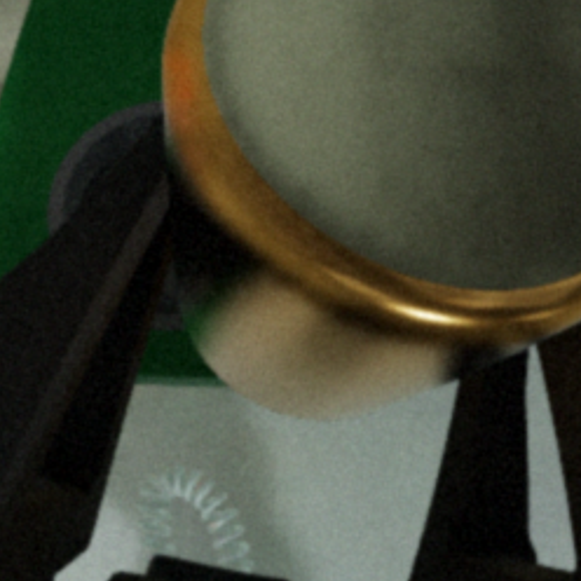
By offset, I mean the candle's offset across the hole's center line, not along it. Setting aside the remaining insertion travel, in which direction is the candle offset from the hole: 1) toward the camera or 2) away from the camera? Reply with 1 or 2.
1
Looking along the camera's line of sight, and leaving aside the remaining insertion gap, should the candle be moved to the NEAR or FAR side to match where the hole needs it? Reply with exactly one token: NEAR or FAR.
FAR
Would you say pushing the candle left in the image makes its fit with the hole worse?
No
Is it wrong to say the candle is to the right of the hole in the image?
No
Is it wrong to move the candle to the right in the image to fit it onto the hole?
Yes
